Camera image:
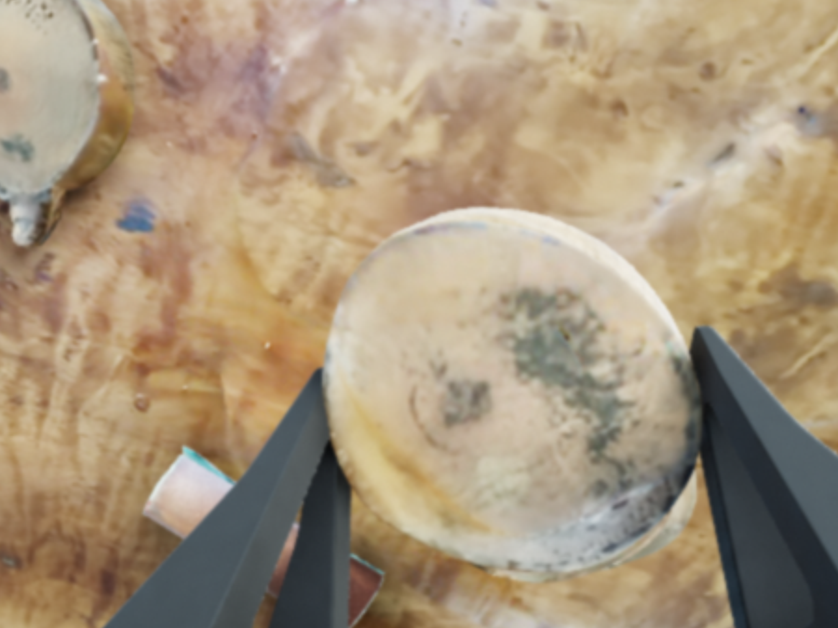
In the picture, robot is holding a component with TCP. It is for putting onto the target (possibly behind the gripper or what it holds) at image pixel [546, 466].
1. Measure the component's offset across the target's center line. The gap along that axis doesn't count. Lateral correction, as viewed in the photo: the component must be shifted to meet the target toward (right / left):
Right

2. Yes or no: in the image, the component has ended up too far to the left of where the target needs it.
Yes

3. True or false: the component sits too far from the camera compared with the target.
False

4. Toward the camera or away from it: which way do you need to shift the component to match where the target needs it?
Away

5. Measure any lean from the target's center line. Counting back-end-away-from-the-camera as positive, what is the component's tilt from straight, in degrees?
3.0 degrees

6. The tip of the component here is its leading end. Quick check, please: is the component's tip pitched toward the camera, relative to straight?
Yes

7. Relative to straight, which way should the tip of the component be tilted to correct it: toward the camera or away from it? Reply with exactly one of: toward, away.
away
